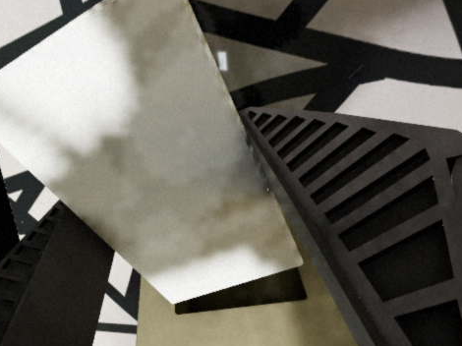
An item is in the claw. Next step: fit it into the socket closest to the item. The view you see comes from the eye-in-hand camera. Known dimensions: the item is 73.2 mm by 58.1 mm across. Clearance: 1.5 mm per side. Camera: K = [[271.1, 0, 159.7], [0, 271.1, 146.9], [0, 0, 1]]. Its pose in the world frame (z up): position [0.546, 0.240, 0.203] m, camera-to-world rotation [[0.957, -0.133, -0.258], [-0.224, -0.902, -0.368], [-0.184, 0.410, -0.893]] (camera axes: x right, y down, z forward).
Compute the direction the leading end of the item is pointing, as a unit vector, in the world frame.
[0.24, -0.94, -0.24]

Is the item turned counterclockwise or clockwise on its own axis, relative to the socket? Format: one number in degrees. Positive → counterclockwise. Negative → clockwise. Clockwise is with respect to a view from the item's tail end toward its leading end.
6.8

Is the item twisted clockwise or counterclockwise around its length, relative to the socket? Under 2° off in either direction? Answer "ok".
Counterclockwise

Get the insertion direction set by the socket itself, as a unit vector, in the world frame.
[0.18, -0.92, -0.35]

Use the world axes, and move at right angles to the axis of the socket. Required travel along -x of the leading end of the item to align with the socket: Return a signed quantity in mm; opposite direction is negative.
0.5

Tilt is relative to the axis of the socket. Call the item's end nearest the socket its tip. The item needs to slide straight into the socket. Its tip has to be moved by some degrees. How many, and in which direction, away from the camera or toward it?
7.7 degrees, away from the camera.

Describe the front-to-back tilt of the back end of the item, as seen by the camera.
Leaning away from the camera

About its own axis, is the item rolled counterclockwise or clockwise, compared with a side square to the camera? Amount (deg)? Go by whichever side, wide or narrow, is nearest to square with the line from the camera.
15.0° clockwise

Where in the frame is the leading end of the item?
[216, 218]

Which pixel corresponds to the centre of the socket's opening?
[224, 231]

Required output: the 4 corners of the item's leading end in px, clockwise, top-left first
[165, 190], [249, 155], [305, 265], [171, 305]

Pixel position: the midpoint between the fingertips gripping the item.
[168, 176]

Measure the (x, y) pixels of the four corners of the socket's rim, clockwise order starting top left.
[173, 190], [262, 165], [308, 299], [174, 315]

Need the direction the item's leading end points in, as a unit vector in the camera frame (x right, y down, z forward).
[0.49, 0.72, 0.50]

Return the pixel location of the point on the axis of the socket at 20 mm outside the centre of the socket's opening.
[212, 213]

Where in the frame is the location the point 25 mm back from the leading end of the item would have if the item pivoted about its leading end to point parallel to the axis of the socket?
[199, 191]

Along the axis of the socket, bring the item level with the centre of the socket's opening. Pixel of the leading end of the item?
[224, 231]

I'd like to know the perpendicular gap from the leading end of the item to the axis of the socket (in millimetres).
0.5
